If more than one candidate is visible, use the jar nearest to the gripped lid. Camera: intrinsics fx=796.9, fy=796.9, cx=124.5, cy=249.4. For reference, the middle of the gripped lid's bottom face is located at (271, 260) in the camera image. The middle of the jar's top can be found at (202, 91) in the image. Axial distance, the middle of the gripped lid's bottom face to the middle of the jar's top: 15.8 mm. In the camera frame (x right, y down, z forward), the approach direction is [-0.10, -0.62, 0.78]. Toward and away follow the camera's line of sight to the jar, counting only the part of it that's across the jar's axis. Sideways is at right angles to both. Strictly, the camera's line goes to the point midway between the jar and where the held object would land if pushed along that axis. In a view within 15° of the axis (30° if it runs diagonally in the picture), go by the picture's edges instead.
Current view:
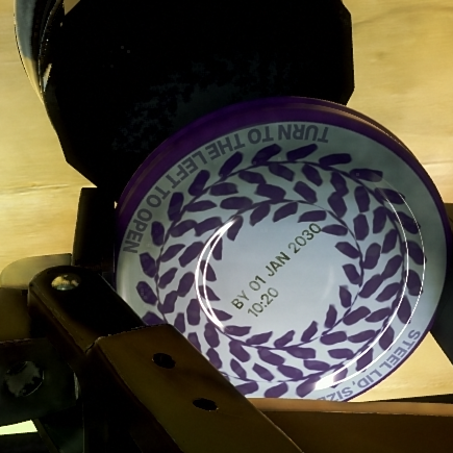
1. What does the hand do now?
Tilt the gripped lid's tail end 15 degrees away from the viewer, pivoting on its leading end. Move the gripped lid 0.7 mm to the left and 32.3 mm toward the viewer. Then slide it straight on.
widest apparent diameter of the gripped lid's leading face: 339 px
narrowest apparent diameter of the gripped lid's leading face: 297 px
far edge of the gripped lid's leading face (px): (321, 387)
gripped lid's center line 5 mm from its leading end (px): (276, 271)
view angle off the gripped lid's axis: 28 degrees
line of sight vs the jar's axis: 29 degrees
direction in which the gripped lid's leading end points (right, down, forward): [0.00, -0.42, 0.91]
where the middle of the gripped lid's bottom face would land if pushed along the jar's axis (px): (253, 213)
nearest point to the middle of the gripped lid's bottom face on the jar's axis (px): (218, 133)
